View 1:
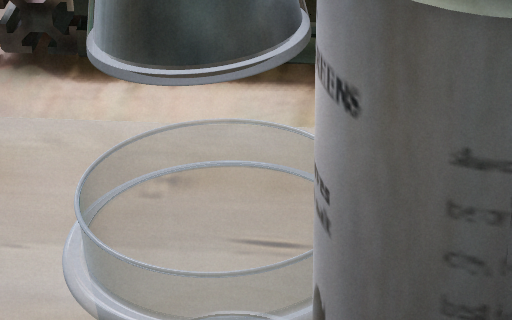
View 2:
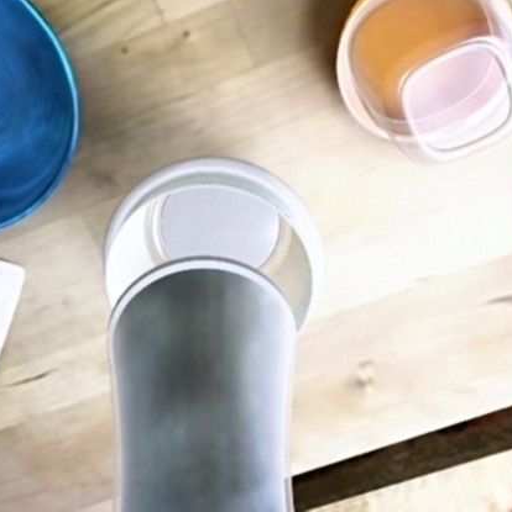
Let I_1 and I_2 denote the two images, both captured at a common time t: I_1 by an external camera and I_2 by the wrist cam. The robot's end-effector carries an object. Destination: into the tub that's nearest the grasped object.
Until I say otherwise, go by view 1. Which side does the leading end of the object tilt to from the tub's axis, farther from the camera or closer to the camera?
closer
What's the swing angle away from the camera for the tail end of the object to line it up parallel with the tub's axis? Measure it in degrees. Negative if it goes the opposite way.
-4.9
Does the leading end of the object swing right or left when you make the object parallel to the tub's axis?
left
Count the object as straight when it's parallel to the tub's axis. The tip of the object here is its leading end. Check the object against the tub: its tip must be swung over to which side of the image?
Left
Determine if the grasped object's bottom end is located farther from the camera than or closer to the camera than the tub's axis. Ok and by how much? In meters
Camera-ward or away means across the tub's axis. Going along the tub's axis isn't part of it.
0.003 m closer
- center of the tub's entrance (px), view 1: (219, 190)
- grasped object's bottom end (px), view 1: (199, 42)
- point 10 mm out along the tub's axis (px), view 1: (218, 161)
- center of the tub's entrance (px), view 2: (209, 285)
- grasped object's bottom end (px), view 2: (203, 338)
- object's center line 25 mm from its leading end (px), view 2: (203, 384)
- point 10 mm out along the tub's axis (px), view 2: (208, 296)
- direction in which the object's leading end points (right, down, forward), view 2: [-0.10, -0.38, 0.92]
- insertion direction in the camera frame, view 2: [-0.01, -0.34, 0.94]
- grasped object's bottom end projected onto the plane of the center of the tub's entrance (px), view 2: (213, 274)
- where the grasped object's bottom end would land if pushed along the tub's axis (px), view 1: (207, 196)
